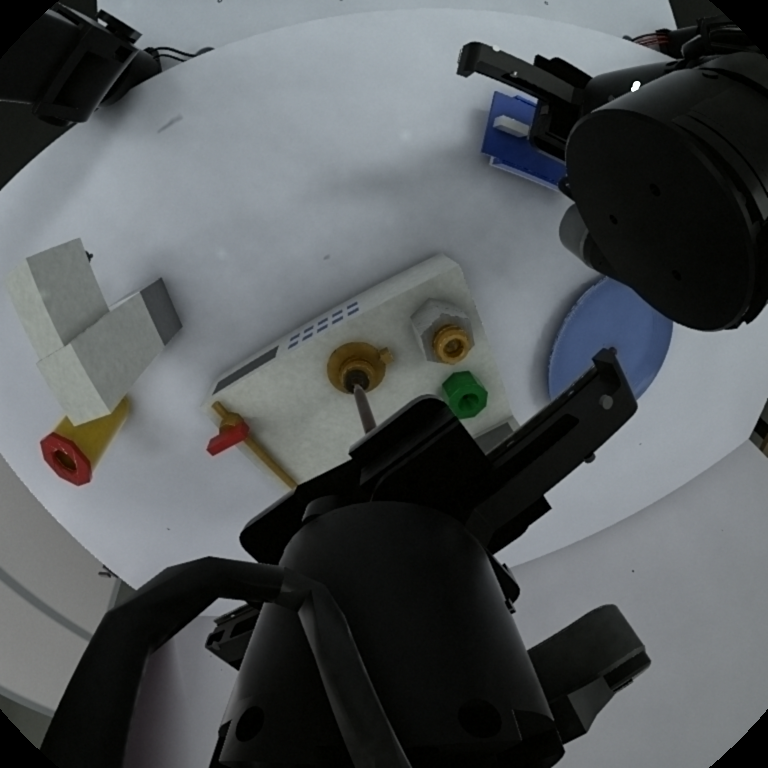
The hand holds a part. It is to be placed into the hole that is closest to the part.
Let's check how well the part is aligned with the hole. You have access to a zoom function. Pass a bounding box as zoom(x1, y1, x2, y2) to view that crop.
zoom(290, 360, 390, 460)
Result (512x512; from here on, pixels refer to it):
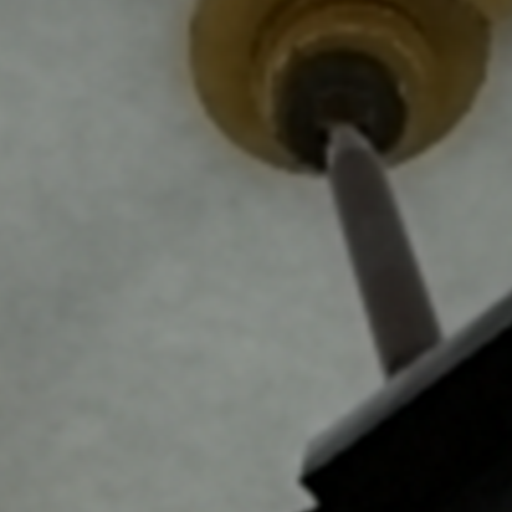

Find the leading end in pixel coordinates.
[344, 136]

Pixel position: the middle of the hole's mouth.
[342, 123]

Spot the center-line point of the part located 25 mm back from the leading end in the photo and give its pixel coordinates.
[372, 227]

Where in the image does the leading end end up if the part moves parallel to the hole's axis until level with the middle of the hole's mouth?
[342, 126]

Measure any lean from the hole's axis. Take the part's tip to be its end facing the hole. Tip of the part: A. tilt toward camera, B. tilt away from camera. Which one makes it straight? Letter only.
A

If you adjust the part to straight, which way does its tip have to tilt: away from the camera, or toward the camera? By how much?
Toward the camera, 5 degrees

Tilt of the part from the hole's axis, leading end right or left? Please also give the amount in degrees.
Left, 5°

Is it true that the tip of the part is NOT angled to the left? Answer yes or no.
no

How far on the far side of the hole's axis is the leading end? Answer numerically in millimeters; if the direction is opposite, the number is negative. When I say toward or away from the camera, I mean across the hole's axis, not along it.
0.5
